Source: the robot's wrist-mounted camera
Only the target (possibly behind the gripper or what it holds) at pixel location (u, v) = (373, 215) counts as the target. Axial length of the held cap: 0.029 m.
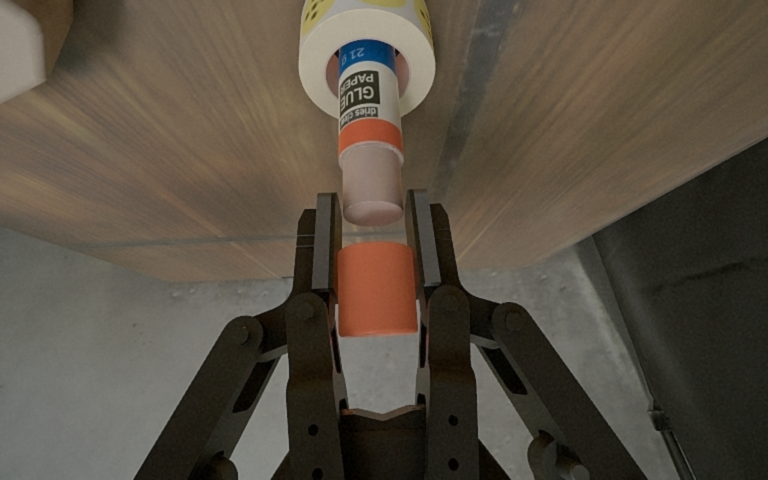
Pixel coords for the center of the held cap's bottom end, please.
(375, 253)

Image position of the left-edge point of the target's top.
(342, 216)

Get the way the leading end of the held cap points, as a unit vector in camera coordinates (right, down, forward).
[-0.05, -0.94, 0.32]

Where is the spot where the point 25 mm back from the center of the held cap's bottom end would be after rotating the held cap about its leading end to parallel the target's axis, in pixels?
(377, 324)

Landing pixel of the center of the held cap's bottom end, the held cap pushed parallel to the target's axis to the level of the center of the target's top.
(373, 212)

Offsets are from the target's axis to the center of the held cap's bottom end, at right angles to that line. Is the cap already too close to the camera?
Yes

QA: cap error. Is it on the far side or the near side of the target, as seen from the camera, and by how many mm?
Near side, 3.1 mm

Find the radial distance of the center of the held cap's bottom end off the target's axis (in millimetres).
3.1 mm
